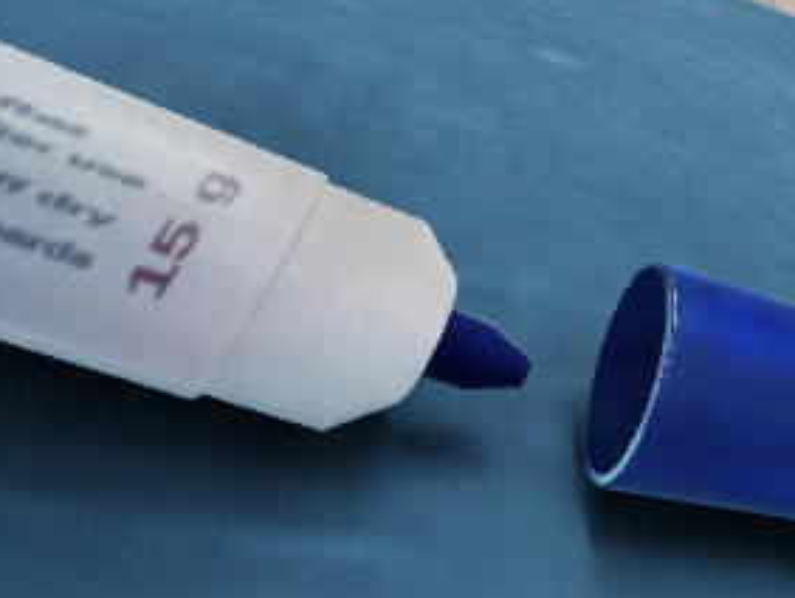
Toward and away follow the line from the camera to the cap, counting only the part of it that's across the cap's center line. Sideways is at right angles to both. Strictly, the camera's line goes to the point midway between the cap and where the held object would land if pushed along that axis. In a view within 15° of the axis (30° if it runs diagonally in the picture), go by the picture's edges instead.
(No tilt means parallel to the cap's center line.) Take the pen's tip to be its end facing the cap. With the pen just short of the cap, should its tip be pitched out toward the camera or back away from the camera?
Out toward the camera
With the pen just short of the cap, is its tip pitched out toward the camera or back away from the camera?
Back away from the camera
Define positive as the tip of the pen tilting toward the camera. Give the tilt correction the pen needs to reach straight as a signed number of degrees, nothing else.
3
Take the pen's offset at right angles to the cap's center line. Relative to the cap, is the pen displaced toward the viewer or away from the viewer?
Away from the viewer
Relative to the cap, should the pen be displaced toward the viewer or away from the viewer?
Toward the viewer
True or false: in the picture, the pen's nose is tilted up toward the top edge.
False
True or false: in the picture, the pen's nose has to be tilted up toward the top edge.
True
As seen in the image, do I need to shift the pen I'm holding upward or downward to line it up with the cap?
upward
